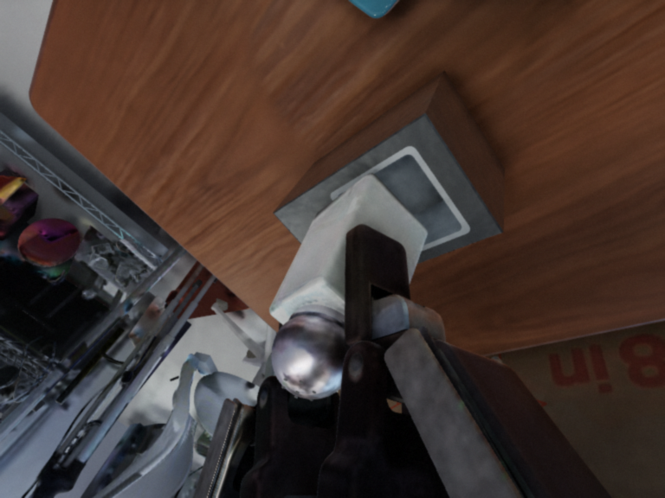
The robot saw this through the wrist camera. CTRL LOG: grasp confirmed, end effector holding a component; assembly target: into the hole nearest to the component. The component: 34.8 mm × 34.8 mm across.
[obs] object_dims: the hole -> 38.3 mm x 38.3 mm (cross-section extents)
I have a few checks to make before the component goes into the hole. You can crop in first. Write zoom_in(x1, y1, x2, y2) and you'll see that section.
zoom_in(200, 70, 580, 450)
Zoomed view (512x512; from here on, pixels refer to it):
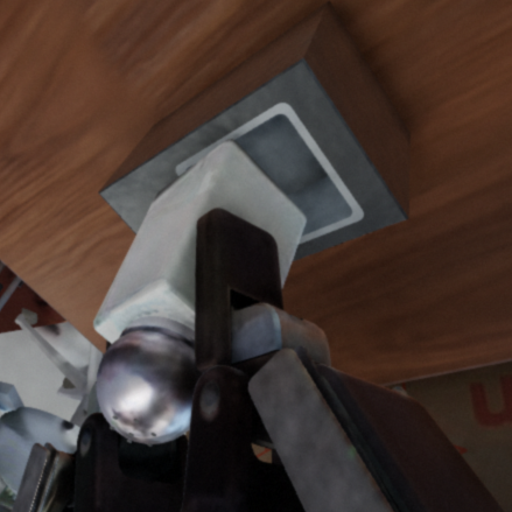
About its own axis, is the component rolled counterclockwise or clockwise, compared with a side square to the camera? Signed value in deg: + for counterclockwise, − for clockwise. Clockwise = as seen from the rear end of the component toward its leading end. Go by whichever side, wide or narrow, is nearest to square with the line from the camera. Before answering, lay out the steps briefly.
Across its leading end, its midline runs from [191, 165] to [266, 241]
Square to the camera, that would run from [178, 182] to [282, 226]
So it's rolled about 28° clockwise
Answer: -28
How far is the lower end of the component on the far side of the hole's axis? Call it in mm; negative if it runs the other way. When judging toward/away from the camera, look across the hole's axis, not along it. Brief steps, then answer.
Leading end at [230, 204], hole at [265, 191]
Gap along the axis ≈ 3.9 mm
Pushed straight in, it lands at [233, 197]
Its miss has a component of 17.2 px to the far side
Scale that way ≈ 2.63 px/mm
Offset = 17.2 / 2.63 = 6.5 mm
Answer: 6.5
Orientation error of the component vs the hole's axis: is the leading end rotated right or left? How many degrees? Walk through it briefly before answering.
Leading end at [230, 204]
50 mm back along its center line: [178, 324]
If it were straight, that would be at [175, 321]
The difference has a component of 4.3 px right
At about 4.17 px/mm, that's 4.3 / 4.17 = 1.0 mm
Its rear end leans asin(1.0 / 50) = 1° that way, so its leading end points left
Answer: Left, 1 degree
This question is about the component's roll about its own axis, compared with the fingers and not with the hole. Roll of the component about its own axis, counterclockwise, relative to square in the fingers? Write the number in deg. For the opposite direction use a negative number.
-1
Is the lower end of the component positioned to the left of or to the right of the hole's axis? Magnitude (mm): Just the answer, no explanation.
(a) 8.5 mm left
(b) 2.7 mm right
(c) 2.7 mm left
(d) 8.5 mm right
a
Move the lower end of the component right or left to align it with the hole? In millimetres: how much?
Right, 8.5 mm
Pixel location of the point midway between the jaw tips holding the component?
[188, 255]
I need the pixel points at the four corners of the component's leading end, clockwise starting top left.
[156, 192], [232, 133], [310, 217], [228, 261]
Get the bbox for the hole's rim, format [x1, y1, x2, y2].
[182, 110, 355, 256]
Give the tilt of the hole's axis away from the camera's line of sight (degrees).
35 degrees
